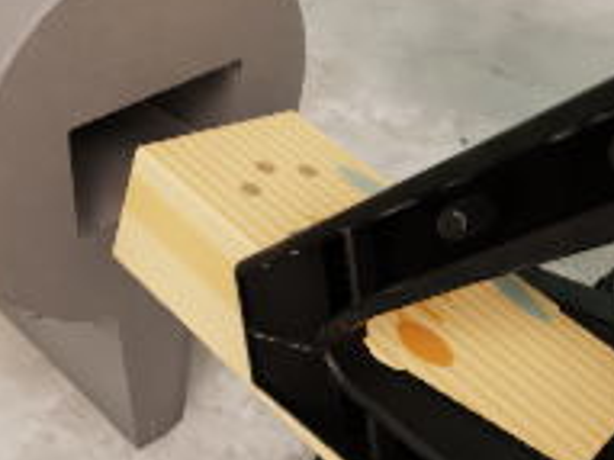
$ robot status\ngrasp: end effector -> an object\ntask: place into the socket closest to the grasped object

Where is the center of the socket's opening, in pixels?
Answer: (162, 147)

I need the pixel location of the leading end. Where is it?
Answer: (205, 178)

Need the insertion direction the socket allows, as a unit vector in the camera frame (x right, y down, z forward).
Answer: [-0.71, -0.53, 0.46]

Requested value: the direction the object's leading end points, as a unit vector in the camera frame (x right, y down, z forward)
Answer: [-0.69, -0.59, 0.41]

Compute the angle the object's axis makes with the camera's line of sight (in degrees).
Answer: 58

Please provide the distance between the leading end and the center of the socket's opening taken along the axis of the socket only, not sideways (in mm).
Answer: 9

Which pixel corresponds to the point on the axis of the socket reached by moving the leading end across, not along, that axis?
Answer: (205, 178)

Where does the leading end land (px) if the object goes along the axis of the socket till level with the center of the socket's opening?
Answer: (162, 147)

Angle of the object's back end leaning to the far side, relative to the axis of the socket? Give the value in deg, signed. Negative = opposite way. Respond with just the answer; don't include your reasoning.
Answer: 3

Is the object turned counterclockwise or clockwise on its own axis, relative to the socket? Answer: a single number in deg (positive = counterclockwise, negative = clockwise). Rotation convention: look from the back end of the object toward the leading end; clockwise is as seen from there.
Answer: -12

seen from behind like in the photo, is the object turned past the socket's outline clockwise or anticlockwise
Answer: clockwise

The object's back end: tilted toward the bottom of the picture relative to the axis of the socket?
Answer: Yes

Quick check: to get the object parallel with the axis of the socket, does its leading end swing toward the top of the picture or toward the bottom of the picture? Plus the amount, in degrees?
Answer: 4° down

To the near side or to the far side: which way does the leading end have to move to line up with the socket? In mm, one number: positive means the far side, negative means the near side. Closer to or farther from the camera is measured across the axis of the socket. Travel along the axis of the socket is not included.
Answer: 0
